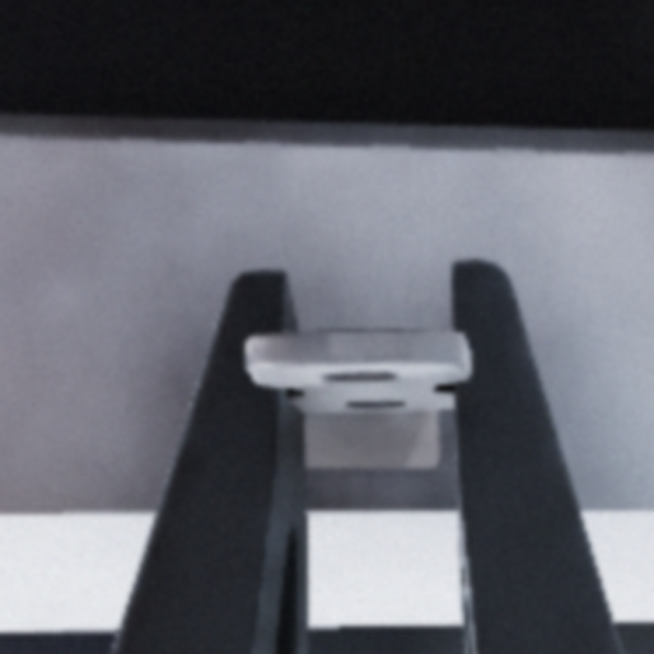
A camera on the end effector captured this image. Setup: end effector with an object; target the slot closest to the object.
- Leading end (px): (379, 399)
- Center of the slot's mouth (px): (328, 428)
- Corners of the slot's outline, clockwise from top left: (215, 390), (437, 391), (439, 467), (215, 467)
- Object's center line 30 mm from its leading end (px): (361, 361)
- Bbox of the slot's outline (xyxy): [215, 390, 439, 467]
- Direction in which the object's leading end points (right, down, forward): [-0.06, 0.11, 0.99]
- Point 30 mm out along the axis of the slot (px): (362, 291)
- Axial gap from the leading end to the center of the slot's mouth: 4.7 mm
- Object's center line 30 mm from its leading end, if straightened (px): (427, 249)
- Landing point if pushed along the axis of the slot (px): (373, 417)
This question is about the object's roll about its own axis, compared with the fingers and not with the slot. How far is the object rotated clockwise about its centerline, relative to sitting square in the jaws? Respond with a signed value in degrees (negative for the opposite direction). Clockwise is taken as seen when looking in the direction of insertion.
0
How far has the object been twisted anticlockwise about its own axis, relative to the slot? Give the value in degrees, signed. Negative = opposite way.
1
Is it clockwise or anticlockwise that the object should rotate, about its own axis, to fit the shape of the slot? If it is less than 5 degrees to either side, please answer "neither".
neither
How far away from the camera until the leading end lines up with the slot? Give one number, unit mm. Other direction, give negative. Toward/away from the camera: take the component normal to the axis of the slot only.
-1.7
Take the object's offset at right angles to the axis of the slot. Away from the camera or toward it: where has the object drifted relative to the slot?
Away from it
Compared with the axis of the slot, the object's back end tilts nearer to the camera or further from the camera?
Nearer
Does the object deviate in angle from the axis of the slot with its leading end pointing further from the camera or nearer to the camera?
Further
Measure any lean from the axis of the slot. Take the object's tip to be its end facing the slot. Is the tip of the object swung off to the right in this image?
Yes.
